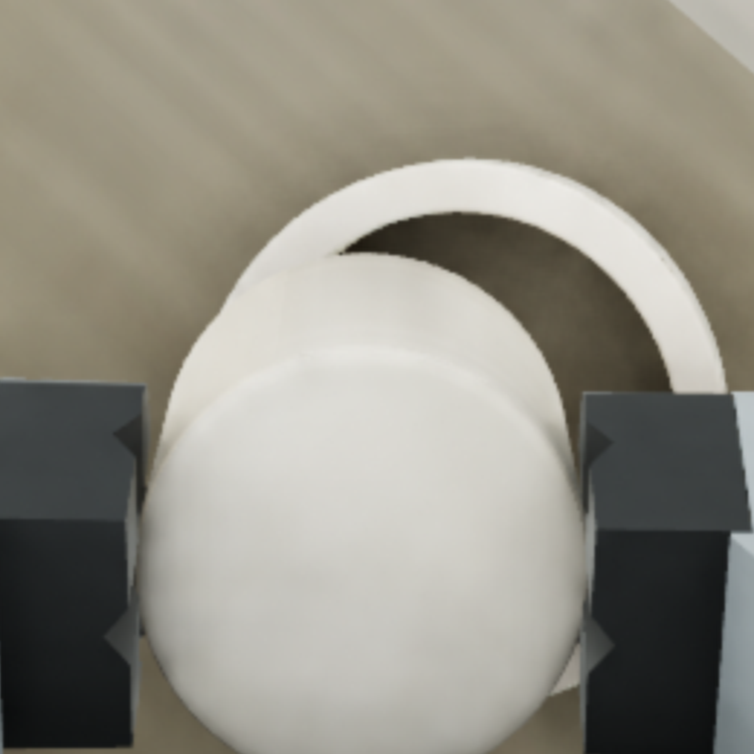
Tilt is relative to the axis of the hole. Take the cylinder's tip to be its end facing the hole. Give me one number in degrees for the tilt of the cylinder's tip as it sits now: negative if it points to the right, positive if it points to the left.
+5°
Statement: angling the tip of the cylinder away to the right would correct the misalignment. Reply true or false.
true
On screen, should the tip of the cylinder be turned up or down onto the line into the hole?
down
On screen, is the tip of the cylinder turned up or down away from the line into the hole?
up
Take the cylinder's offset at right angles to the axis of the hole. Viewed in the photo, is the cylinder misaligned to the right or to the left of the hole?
Left
